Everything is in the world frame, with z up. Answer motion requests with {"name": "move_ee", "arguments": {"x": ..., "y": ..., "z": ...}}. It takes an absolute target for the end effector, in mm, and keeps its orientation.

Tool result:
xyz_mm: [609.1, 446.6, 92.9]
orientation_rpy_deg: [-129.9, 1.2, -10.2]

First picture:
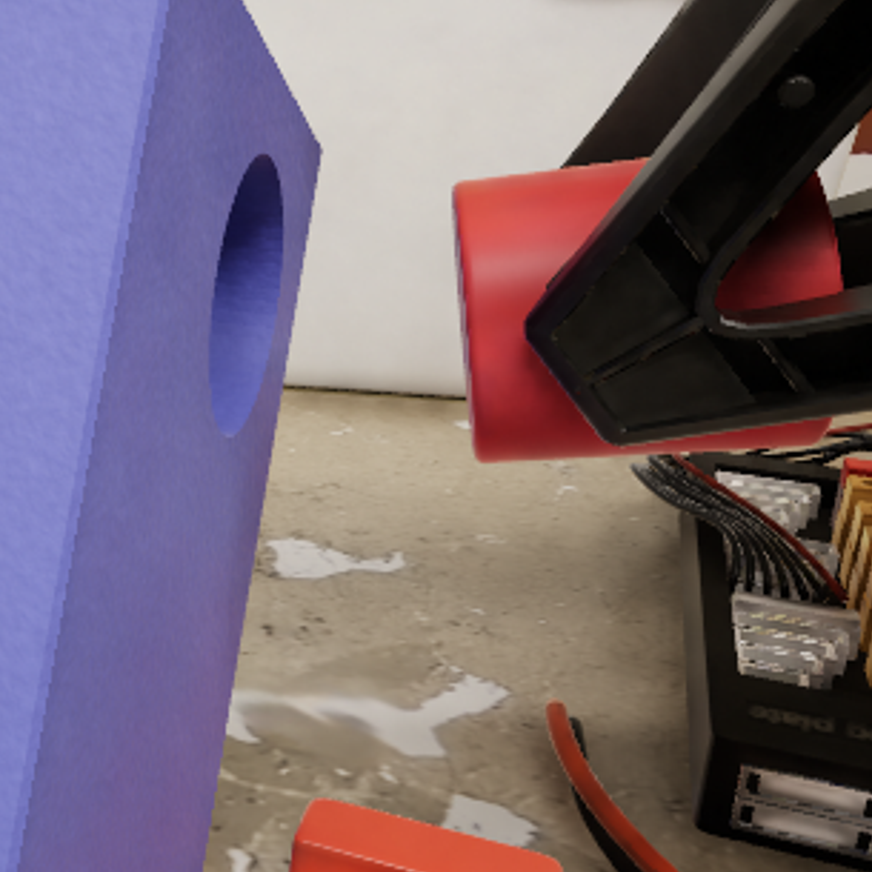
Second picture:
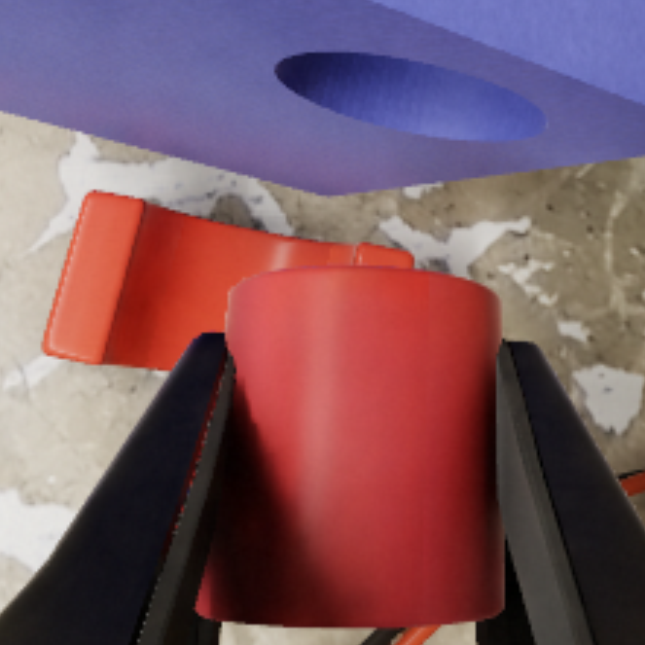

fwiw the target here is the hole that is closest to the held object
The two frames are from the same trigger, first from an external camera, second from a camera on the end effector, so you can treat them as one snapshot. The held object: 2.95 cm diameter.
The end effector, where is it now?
[609.1, 446.6, 92.9]
